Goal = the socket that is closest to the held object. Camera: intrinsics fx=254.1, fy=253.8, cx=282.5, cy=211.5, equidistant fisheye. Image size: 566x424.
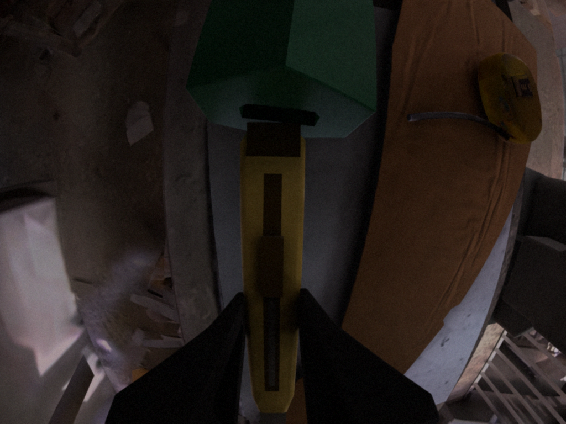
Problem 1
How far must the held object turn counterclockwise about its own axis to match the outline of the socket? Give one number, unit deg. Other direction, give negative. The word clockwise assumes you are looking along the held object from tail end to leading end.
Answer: 0

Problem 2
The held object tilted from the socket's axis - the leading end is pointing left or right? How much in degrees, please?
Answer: 6° left

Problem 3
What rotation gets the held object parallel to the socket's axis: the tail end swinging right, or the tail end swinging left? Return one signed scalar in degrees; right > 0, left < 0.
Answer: -6

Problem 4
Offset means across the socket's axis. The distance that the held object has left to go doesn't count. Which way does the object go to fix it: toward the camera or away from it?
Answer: Toward the camera, 4 mm.

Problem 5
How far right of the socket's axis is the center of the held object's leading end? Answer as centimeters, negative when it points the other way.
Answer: -0.2

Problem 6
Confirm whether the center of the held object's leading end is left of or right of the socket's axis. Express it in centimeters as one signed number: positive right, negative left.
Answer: -0.2
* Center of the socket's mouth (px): (279, 115)
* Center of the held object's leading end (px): (273, 126)
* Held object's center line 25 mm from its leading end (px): (272, 183)
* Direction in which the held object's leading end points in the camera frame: [0.01, -1.00, -0.04]
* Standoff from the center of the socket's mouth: 0.4 cm
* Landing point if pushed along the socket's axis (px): (274, 117)
